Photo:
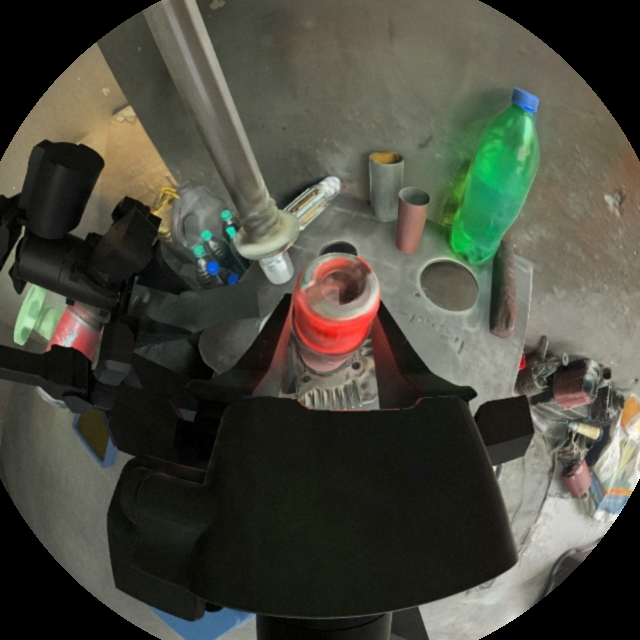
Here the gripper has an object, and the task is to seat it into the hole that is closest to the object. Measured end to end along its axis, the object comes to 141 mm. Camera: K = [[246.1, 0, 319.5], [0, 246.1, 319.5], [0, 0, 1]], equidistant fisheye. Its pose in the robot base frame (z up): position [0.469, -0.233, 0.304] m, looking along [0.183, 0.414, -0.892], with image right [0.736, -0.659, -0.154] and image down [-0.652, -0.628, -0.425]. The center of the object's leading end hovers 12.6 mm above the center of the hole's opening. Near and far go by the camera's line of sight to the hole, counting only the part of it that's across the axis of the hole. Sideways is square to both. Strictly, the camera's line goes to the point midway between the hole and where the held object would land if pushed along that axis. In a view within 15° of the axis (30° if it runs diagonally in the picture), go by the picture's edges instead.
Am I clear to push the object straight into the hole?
No. Swing the object's back end 7 degrees left and 12 degrees away from the camera, pivoting on its leading end. Then guide it straight in.
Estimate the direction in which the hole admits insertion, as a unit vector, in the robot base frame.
[0.00, 0.00, -1.00]
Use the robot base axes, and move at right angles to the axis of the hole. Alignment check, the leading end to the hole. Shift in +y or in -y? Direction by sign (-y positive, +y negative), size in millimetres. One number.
-0.2
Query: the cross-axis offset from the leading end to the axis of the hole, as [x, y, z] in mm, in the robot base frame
[0.5, 0.2, 0.0]
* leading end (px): [323, 347]
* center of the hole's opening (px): [325, 350]
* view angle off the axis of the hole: 20 degrees
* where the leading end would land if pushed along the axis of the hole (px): [325, 351]
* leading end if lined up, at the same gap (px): [324, 346]
